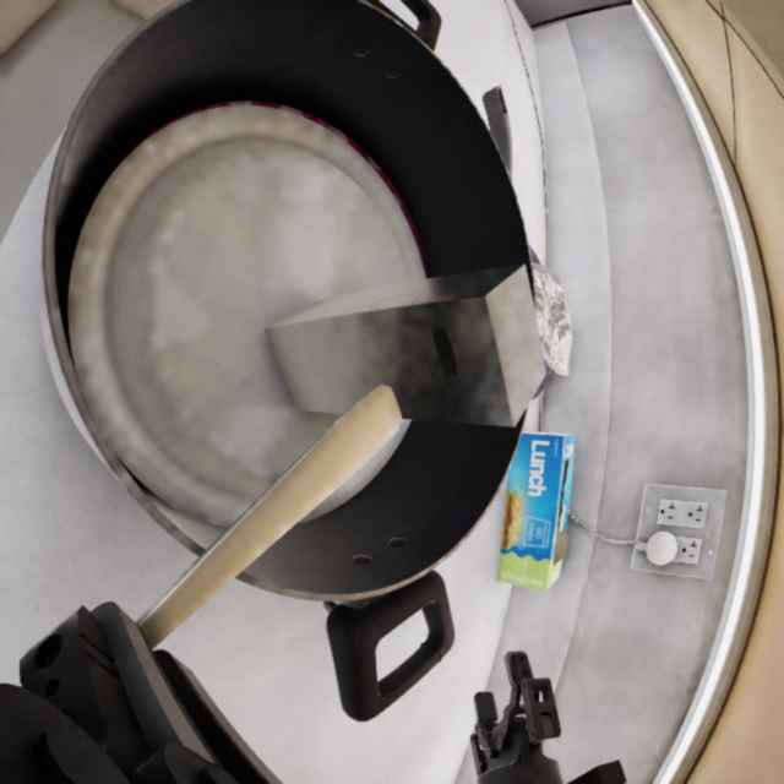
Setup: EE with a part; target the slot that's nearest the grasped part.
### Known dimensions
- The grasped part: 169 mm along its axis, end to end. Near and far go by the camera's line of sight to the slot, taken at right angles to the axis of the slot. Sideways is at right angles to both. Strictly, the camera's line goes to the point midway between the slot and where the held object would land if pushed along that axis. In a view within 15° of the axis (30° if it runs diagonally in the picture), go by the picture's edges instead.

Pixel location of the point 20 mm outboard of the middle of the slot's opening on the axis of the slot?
[410, 386]
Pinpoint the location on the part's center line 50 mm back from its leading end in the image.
[258, 531]
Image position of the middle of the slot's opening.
[445, 353]
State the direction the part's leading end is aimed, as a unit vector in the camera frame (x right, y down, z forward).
[0.55, -0.50, 0.66]
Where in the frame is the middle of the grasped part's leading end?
[394, 403]
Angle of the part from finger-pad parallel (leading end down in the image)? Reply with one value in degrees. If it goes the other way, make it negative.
0.4
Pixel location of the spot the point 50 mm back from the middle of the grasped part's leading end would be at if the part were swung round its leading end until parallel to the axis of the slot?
[256, 529]
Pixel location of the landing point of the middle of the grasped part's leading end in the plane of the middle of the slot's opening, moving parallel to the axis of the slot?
[436, 364]
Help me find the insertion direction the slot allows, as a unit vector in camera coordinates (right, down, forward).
[0.56, -0.49, 0.66]
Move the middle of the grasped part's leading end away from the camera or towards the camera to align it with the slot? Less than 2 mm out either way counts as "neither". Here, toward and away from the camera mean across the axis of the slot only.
Towards
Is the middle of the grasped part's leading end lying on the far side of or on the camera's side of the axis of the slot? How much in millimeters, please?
Far side, 5.7 mm
